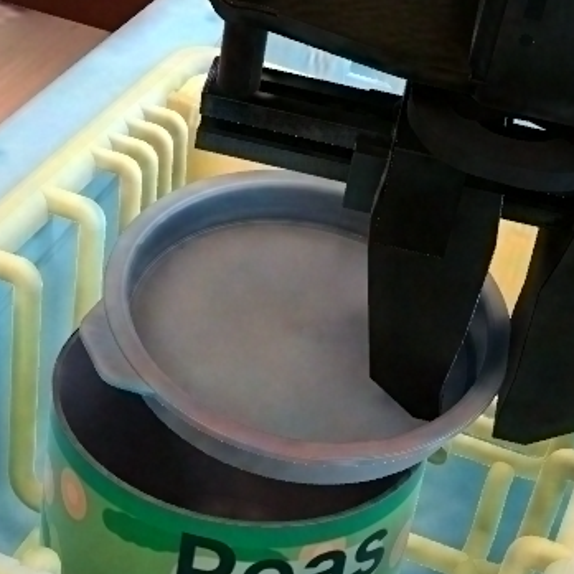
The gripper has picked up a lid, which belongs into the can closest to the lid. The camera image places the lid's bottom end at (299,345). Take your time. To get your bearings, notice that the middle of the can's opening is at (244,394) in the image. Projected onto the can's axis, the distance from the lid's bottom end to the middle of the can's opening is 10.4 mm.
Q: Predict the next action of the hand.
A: Tilt the lid's top 2.0° left and 8.9° farther from the camera, pivoting on its bottom. Move the lid 7.8 mm left and 1.7 mm closer to the camera. Then slide it straight in.
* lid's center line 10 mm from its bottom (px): (310,301)
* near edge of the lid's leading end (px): (278,482)
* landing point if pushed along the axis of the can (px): (291,395)
